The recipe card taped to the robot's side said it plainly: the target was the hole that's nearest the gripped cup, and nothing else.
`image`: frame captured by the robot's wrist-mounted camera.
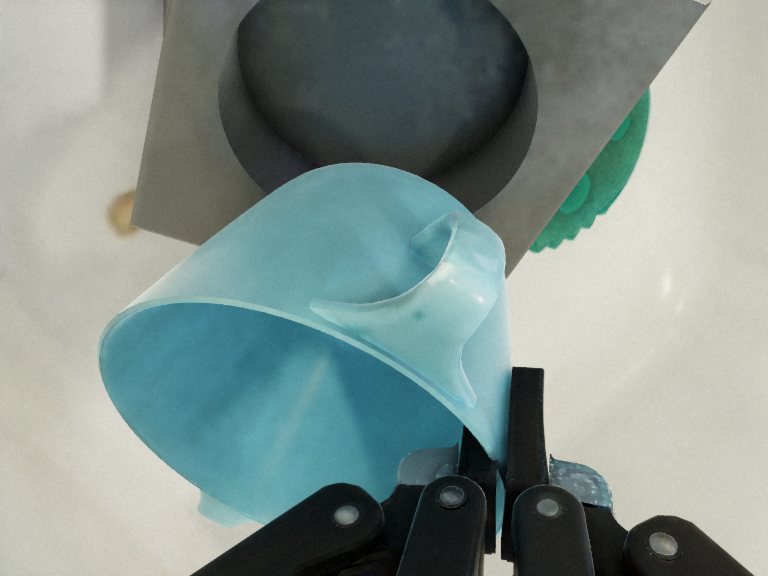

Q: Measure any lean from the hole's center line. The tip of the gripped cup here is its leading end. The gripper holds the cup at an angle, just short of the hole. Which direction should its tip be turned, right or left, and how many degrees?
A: Left, 16 degrees
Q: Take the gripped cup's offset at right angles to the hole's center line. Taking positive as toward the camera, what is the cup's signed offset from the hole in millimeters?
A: -34.8 mm
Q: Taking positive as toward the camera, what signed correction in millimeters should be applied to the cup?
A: +34.8 mm
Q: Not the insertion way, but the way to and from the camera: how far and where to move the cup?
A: 34.8 mm closer to the camera
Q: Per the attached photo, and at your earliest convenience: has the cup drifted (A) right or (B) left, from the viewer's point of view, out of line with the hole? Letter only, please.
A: A
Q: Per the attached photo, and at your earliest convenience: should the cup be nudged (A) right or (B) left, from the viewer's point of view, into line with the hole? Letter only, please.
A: B
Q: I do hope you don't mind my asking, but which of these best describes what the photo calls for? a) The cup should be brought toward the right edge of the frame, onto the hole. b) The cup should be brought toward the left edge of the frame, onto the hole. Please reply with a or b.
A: b
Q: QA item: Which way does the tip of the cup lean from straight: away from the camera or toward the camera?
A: The tip leans 2° toward the camera.
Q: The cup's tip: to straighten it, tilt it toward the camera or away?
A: Away, by 2°.
